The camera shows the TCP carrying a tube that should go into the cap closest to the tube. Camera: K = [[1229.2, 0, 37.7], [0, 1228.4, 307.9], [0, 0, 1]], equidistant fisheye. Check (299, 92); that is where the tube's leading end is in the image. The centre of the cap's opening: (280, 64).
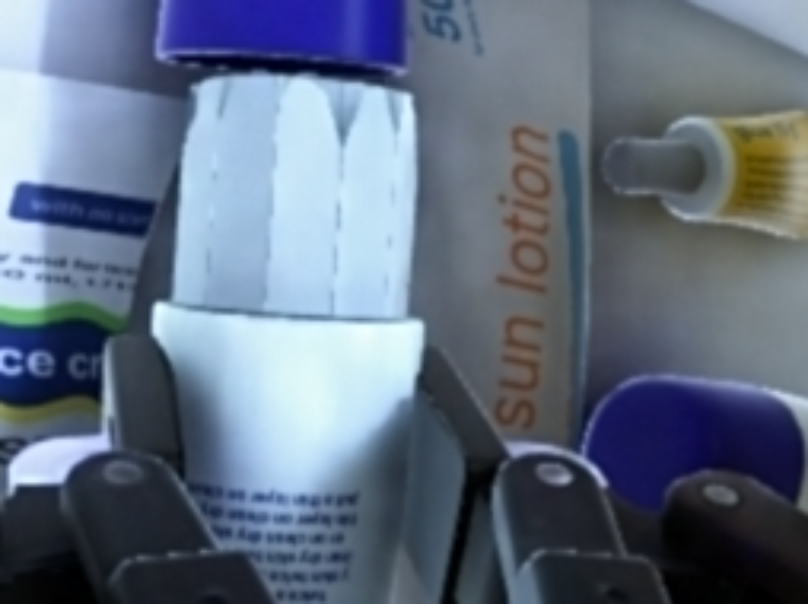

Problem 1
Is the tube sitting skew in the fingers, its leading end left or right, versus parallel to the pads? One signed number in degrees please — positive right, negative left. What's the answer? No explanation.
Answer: 2

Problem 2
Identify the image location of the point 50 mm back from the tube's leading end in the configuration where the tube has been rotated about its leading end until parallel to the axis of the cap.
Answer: (269, 451)

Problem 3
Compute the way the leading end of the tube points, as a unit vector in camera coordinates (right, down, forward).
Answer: [0.06, -1.00, -0.06]

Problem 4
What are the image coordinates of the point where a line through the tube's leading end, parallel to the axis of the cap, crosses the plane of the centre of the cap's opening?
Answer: (301, 62)

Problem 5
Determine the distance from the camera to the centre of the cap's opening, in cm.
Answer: 17.7 cm

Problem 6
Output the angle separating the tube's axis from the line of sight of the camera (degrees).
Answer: 83°

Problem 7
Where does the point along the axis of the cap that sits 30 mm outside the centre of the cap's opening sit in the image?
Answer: (265, 273)

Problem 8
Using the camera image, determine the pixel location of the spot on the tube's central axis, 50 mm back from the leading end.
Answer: (274, 458)

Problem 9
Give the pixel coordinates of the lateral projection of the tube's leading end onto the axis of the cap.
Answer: (278, 93)

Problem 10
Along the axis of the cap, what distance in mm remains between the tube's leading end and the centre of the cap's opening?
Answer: 4 mm

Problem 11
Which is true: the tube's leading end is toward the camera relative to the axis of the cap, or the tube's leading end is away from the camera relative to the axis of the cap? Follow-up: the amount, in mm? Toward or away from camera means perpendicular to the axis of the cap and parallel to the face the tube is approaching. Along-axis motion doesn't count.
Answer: Hard to tell from this view: somewhere between 19 mm toward and 8 mm away. I'd look again from closer, or from another side.

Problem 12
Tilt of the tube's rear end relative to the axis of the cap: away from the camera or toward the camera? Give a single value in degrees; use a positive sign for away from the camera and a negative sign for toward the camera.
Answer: -5

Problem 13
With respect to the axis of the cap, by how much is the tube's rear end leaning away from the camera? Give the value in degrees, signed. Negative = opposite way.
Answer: -5
